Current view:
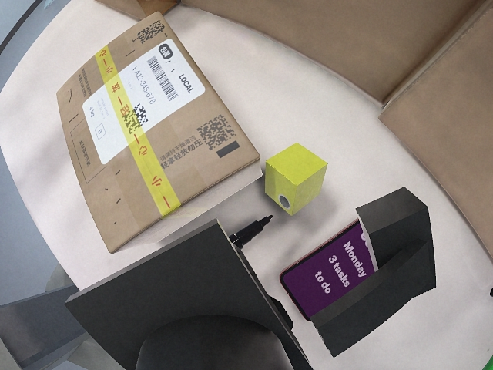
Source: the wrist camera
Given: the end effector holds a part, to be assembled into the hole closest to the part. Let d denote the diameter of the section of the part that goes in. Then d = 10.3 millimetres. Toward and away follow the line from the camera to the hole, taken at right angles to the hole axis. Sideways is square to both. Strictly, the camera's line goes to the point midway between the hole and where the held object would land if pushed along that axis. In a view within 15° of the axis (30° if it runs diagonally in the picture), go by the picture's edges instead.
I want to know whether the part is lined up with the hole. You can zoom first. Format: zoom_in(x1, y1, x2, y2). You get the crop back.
zoom_in(220, 170, 320, 270)
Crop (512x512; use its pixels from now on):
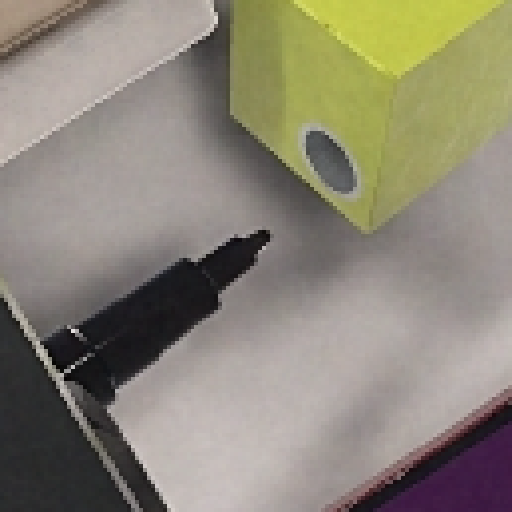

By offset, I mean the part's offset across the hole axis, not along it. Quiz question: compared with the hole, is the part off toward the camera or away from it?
Toward it

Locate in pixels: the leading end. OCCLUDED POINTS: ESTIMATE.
(271, 231)

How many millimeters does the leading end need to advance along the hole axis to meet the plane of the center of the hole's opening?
17 mm

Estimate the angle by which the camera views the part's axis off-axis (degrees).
66°

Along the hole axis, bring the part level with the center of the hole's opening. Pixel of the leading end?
(347, 175)

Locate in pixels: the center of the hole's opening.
(329, 162)

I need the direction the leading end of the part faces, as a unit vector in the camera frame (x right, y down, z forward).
[0.78, -0.50, 0.38]

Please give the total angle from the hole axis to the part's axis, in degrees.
1°
